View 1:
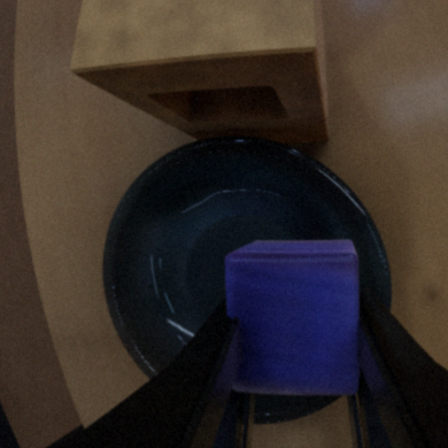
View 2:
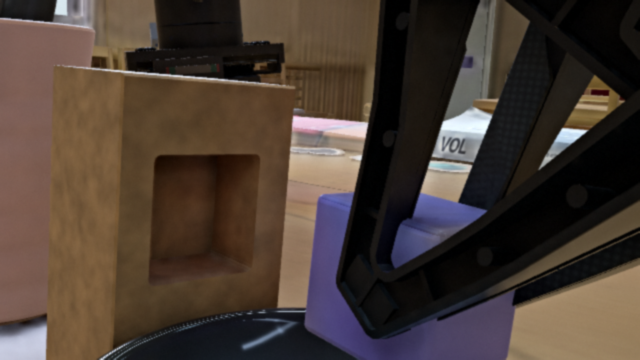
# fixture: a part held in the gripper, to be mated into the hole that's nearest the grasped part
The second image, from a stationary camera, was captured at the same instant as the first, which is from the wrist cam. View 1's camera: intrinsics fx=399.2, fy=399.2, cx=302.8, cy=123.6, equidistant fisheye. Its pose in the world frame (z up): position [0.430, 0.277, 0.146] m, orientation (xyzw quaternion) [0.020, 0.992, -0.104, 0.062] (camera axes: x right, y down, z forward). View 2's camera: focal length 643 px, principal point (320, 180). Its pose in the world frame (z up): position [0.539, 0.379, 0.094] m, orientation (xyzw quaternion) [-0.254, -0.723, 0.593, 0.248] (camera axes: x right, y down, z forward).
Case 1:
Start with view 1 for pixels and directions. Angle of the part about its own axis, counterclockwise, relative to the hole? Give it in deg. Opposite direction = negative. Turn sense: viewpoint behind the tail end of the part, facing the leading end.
-0.1
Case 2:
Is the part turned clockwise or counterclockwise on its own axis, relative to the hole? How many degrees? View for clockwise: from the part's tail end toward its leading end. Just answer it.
Clockwise, 0.1 degrees
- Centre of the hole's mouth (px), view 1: (224, 107)
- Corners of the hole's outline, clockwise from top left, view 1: (144, 94), (272, 85), (289, 118), (191, 122)
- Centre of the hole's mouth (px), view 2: (207, 217)
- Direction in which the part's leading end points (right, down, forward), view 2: [-0.65, -0.19, 0.73]
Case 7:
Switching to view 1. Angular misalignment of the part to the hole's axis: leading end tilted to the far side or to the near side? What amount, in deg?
Near side, 1.4 degrees
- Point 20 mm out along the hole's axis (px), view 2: (257, 237)
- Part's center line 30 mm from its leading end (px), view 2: (472, 301)
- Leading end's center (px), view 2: (356, 255)
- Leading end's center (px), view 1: (296, 246)
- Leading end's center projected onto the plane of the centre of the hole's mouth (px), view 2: (263, 221)
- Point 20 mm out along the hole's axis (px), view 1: (223, 190)
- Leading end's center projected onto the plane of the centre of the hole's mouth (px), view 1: (293, 106)
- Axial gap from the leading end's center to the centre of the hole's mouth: 33.1 mm
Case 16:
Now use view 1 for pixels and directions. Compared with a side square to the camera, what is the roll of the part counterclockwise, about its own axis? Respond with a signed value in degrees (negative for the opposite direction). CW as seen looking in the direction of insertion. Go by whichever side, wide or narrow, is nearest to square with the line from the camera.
6.0
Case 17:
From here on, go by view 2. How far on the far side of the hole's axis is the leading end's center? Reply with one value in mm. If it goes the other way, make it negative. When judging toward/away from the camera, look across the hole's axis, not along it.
16.2
